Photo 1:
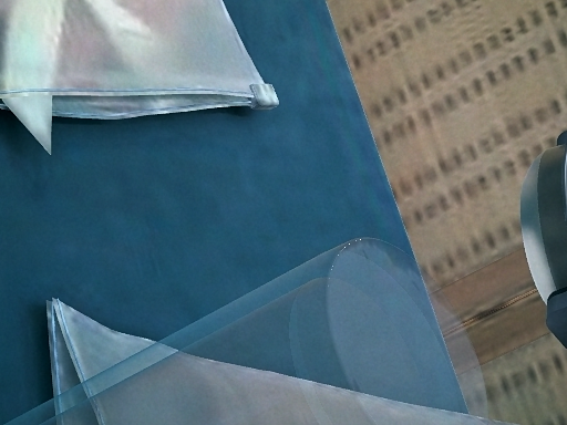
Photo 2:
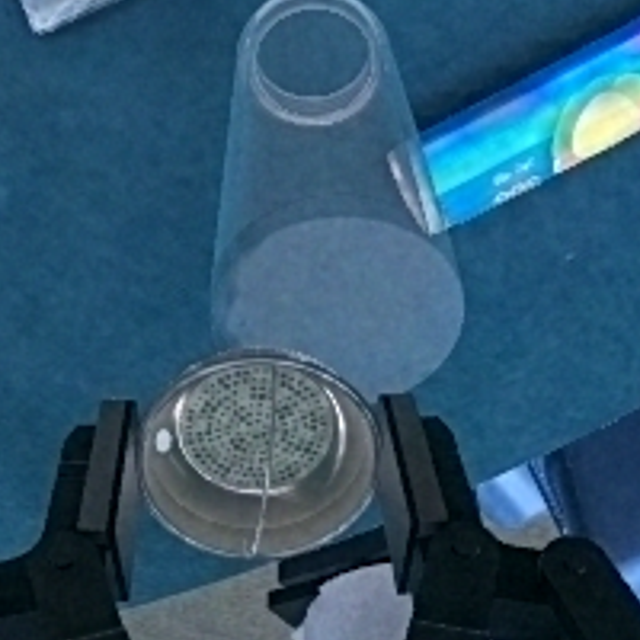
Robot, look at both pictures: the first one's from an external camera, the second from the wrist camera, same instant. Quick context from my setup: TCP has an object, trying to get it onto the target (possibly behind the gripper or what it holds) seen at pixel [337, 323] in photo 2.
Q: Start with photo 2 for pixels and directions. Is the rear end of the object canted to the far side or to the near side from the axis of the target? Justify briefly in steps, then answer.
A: If it were straight, the object would be seen about 49° from end-on
It's seen about 32° from end-on
Its rear end leans 49 - 32 = 17° to the near side, so its leading end points to the far side
=> near side
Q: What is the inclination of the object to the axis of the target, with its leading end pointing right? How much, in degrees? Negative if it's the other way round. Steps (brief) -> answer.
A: Leading end at x=256, y=429
30 mm back along its center line: x=262, y=511
If it were straight, that would be at x=253, y=541
The difference has a component of 11.1 px right
At about 5.26 px/mm, that's 11.1 / 5.26 = 2.1 mm
Its rear end leans asin(2.1 / 30) = 4° that way, so its leading end points left
=> -4
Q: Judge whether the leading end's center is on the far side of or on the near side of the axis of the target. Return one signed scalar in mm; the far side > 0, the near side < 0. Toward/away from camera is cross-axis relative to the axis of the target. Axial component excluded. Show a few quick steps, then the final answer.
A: Photo 2: leading end at x=256, y=429, target at x=337, y=323
Photo 1: leading end at x=543, y=243, target at x=410, y=353
Let g be the gap along the axis, d the offset away from photo 2's camera, and s the offset to the right in photo 2
s ≈ -19.8 mm
In photo 2 it looks 21.9 mm out along the axis: 0.66 g + 0.75 d + 0.05 s = 21.9
In photo 1 it looks 42.5 mm out along the axis: 0.87 g - 0.34 d - 0.36 s = 42.5
Solving: g = 39.1 mm, d = -3.9 mm
=> -3.9
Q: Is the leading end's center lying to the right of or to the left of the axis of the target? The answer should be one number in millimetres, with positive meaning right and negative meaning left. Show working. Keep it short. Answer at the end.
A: Leading end at x=256, y=429, target at x=337, y=323
Gap along the axis ≈ 39.1 mm
Pushed straight on, it lands at x=260, y=314
Its miss has a component of 77.4 px left
Scale that way ≈ 3.91 px/mm
Offset = 77.4 / 3.91 = 19.8 mm
=> -19.8
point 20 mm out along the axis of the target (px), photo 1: x=473, y=323
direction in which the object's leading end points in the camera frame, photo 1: [-0.89, 0.19, 0.40]
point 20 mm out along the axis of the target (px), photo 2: x=342, y=377
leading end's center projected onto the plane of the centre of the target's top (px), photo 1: x=422, y=303
